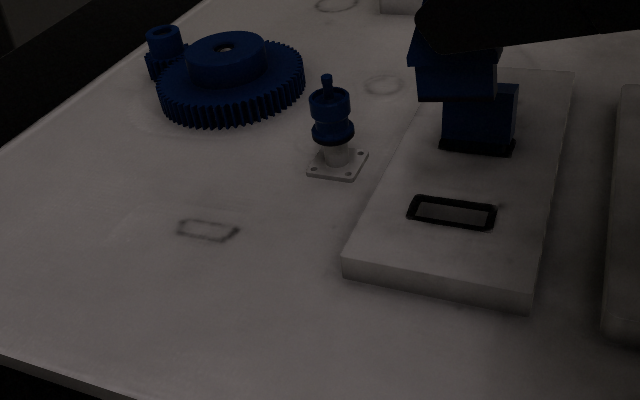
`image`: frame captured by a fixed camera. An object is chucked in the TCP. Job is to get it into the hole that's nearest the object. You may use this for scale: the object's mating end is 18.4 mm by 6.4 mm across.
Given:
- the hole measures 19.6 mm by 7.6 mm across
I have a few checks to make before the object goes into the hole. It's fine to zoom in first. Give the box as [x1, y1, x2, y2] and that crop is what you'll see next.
[330, 0, 640, 310]
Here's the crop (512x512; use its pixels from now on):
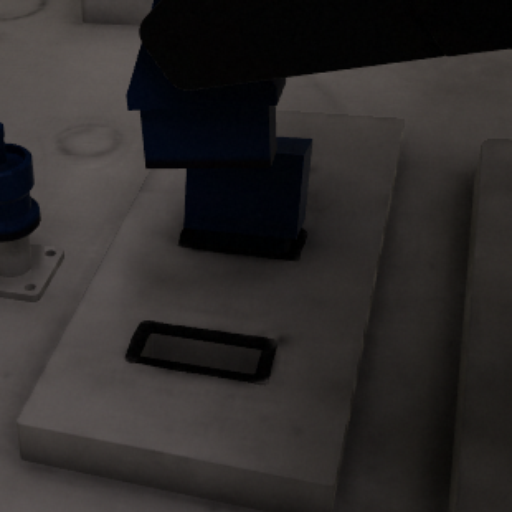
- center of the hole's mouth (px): (200, 351)
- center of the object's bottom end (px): (210, 159)
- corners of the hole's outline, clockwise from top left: (150, 329), (263, 346), (254, 375), (138, 356)
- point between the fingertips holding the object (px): (171, 53)
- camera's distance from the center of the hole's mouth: 17.6 cm
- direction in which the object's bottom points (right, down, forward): [0.18, 0.84, 0.51]
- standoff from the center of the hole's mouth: 35.2 mm

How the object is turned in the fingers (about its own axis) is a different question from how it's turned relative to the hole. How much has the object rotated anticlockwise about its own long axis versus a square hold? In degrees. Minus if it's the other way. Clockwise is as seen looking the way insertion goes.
2

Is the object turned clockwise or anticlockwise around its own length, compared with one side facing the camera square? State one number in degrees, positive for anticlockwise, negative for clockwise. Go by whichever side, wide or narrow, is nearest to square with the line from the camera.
-12

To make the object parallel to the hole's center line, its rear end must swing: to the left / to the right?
right

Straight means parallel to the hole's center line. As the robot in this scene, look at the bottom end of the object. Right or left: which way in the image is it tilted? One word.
right

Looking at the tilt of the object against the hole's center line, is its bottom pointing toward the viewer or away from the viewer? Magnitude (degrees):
6° toward

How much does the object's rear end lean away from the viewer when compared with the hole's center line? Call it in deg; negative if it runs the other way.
6

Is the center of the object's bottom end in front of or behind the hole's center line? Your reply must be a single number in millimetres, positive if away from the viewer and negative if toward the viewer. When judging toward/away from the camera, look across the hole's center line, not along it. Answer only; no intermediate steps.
2.5
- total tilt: 7°
